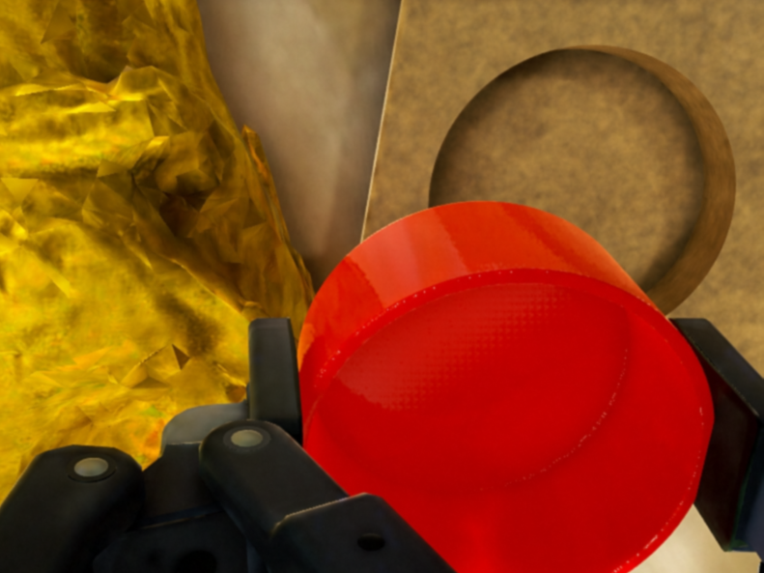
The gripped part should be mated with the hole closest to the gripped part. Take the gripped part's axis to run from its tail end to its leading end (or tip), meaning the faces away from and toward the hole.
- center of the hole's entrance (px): (579, 202)
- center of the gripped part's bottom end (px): (465, 358)
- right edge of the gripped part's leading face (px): (633, 356)
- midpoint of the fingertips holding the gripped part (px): (467, 356)
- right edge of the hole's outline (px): (734, 203)
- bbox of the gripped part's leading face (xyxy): [299, 199, 635, 492]
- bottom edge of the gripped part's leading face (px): (450, 494)
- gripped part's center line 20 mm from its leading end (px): (485, 416)
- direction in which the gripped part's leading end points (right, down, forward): [0.01, -0.48, 0.88]
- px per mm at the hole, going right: 4.9

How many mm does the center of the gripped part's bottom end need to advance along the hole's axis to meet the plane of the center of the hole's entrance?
Hard to tell when looking along the axis: roughly 26 to 49 mm. A look from the side would help.
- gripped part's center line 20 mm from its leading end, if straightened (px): (477, 390)
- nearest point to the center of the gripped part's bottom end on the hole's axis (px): (626, 226)
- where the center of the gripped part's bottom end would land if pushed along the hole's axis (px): (447, 311)

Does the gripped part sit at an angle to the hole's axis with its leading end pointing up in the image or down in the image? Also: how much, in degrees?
12.9° up

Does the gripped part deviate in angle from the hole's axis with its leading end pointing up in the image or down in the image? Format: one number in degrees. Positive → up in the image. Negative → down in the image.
12.9

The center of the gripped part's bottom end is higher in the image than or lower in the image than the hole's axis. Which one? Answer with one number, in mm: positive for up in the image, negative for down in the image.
-23.8
